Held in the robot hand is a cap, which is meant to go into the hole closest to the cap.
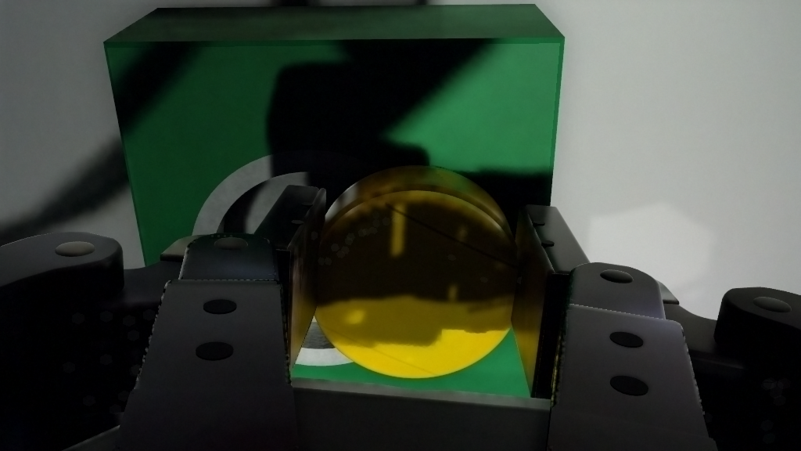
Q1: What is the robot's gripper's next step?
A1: Move the cap 20.1 mm left and 4.6 mm away from the camera. Then slide it straight in.
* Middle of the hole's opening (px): (314, 265)
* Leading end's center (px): (414, 256)
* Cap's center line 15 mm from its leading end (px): (415, 296)
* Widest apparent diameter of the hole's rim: 204 px
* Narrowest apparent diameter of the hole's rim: 175 px
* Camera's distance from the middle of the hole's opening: 15.3 cm
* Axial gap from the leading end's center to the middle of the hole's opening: 0.6 mm
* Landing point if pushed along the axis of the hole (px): (414, 254)
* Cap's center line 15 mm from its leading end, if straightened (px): (416, 295)
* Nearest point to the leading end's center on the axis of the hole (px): (314, 267)
